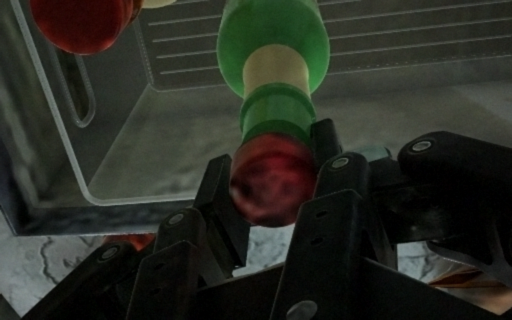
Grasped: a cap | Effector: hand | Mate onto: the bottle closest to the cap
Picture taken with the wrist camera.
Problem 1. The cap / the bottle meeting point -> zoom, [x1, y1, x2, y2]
[190, 90, 340, 240]
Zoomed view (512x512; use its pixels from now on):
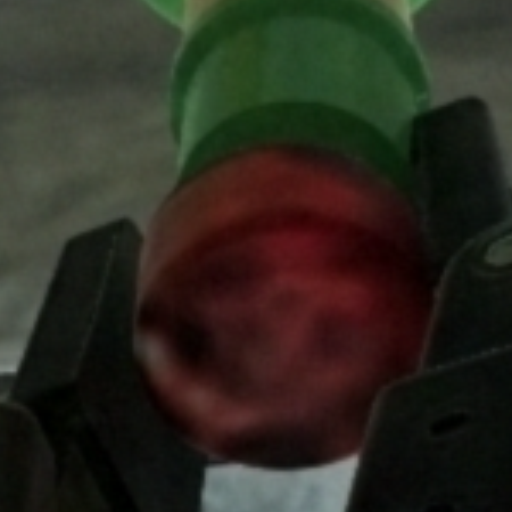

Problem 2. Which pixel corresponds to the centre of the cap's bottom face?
[283, 270]

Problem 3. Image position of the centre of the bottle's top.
[296, 209]

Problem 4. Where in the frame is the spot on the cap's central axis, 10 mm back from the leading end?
[289, 334]

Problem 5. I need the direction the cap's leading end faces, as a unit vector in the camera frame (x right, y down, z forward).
[-0.02, -0.49, 0.87]

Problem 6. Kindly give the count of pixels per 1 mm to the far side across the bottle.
9.8

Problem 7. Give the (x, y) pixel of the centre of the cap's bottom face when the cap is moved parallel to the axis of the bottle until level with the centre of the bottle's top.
[285, 226]

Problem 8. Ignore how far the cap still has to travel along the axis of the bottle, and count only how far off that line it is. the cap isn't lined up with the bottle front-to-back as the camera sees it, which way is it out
back, away from the camera

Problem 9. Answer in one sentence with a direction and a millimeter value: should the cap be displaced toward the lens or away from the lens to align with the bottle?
It should be displaced 1.8 mm toward the lens.

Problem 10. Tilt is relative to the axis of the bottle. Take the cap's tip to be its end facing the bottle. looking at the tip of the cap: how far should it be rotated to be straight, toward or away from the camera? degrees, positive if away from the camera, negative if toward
-2°

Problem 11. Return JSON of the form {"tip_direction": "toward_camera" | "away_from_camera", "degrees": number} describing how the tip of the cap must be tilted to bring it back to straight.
{"tip_direction": "toward_camera", "degrees": 2}

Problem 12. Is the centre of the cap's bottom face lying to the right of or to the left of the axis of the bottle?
Left

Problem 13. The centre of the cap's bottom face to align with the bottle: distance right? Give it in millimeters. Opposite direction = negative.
0.9

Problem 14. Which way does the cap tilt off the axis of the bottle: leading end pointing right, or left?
Left

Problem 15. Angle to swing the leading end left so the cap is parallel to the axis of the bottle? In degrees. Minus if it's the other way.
-4
